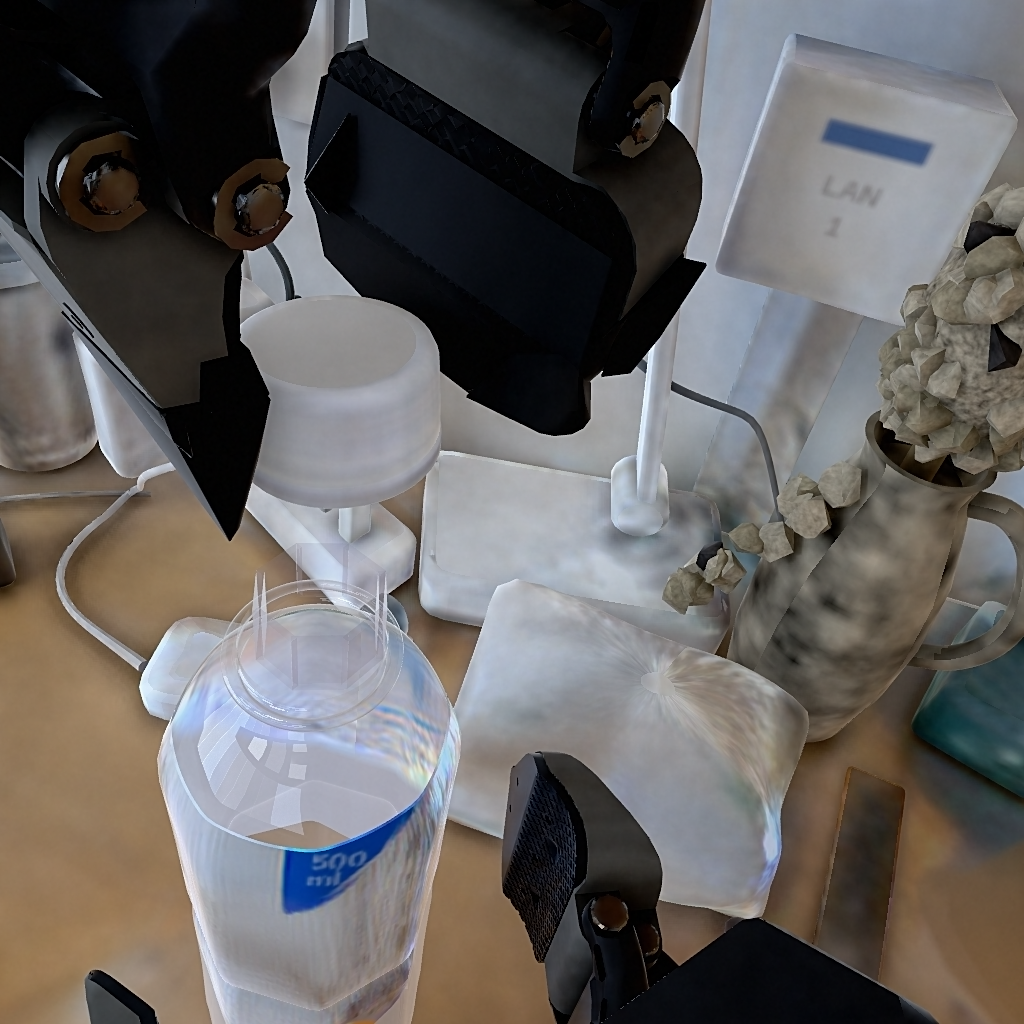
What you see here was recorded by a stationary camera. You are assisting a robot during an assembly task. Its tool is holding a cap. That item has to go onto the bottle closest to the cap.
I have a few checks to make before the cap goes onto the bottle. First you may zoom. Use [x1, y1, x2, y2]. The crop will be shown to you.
[130, 280, 580, 730]
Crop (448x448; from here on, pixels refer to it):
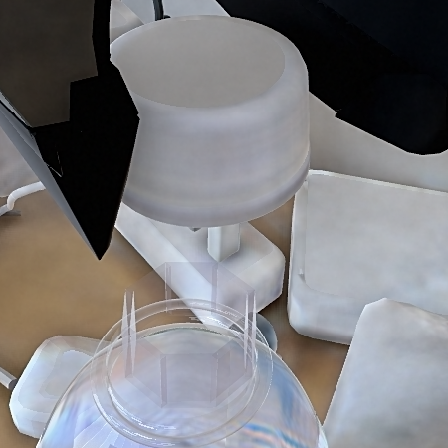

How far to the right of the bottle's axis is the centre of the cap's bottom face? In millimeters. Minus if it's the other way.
3

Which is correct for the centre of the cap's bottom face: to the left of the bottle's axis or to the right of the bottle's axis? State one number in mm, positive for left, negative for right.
-3

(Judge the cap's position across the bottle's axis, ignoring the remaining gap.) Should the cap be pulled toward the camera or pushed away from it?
pushed

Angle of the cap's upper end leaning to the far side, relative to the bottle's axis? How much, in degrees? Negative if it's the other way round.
2.8

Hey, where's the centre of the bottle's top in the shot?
(190, 308)

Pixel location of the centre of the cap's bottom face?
(209, 162)

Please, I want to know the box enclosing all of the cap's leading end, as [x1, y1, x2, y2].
[105, 106, 309, 229]

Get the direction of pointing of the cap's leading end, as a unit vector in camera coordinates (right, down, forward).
[-0.07, 0.75, 0.66]

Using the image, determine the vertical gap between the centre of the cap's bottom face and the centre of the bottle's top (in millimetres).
35

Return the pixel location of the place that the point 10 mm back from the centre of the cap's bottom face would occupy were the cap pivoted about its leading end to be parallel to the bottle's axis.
(210, 108)

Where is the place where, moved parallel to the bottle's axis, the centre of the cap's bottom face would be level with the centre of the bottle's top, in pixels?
(205, 316)

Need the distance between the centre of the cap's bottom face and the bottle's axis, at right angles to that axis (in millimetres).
3
